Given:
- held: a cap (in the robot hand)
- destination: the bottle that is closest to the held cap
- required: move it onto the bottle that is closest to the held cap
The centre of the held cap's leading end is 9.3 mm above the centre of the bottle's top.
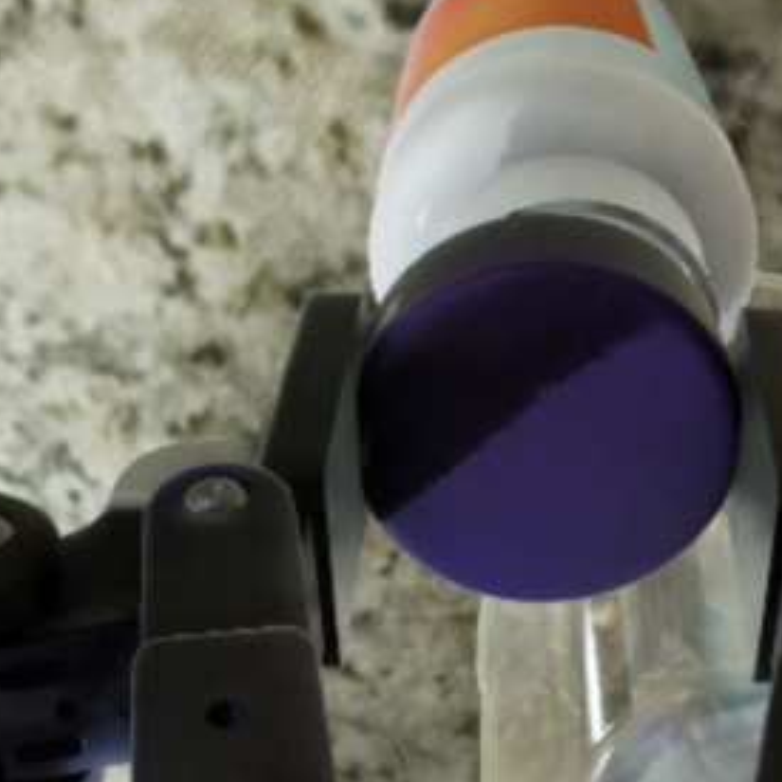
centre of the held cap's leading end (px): (542, 381)
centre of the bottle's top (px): (572, 338)
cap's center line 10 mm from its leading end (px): (546, 428)
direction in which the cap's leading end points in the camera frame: [-0.07, -0.42, 0.91]
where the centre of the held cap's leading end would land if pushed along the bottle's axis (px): (540, 342)
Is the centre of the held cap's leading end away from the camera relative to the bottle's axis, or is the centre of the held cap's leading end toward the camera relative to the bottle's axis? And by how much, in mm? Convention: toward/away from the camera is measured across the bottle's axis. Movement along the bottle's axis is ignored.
0 mm
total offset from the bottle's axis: 4 mm
